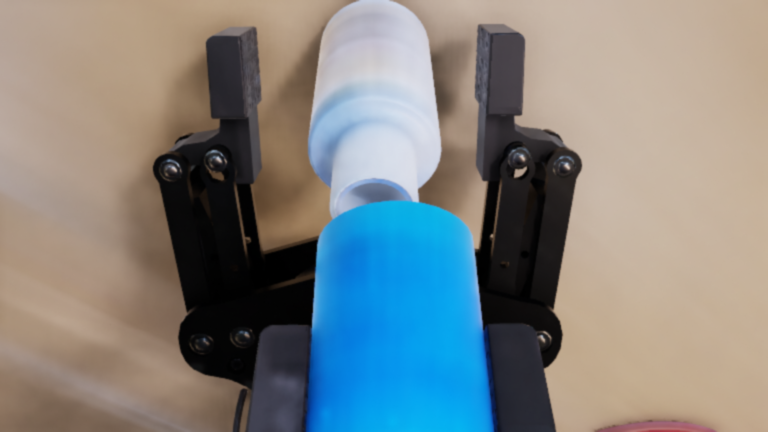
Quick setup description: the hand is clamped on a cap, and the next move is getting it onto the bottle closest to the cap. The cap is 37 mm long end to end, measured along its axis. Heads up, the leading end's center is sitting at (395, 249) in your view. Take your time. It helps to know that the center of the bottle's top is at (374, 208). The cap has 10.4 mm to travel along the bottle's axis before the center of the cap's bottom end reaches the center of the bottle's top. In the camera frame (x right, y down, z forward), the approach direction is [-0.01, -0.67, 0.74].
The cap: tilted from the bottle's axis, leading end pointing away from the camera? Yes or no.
no

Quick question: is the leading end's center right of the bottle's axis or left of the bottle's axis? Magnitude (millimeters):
3.5 mm right
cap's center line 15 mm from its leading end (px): (397, 330)
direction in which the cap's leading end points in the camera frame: [-0.01, -0.80, 0.61]
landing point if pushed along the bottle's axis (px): (394, 207)
